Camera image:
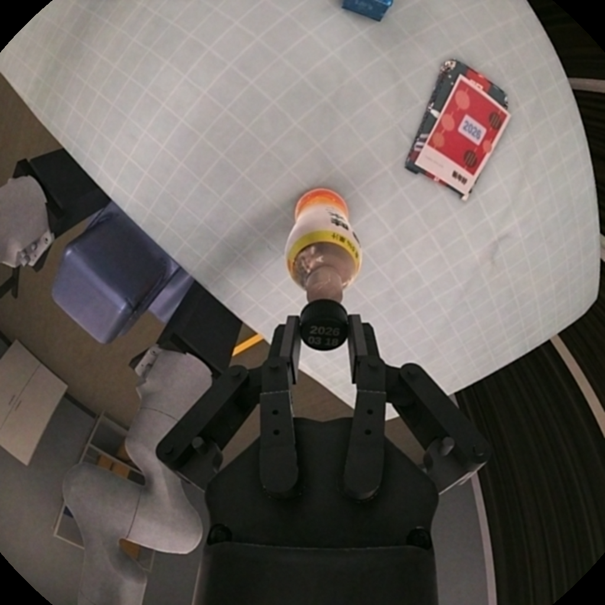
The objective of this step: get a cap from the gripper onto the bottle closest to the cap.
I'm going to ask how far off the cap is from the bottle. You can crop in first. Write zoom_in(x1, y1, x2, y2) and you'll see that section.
zoom_in(270, 250, 370, 350)
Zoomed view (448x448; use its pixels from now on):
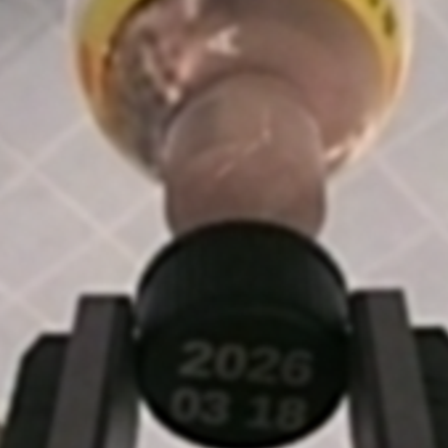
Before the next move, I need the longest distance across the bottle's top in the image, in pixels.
163
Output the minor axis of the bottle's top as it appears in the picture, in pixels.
131
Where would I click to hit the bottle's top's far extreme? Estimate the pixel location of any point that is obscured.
(246, 274)
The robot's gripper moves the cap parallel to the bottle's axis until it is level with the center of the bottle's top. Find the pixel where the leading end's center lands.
(241, 226)
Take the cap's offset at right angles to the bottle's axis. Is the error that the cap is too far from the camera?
Yes
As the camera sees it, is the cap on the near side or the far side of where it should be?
the far side
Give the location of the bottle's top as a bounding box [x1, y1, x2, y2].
[163, 141, 326, 273]
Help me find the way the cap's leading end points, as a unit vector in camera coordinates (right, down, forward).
[0.06, -0.60, 0.80]
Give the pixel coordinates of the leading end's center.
(242, 304)
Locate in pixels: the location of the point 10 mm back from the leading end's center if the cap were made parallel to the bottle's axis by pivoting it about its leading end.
(242, 352)
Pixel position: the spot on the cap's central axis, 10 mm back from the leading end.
(242, 352)
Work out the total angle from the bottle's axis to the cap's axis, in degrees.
1
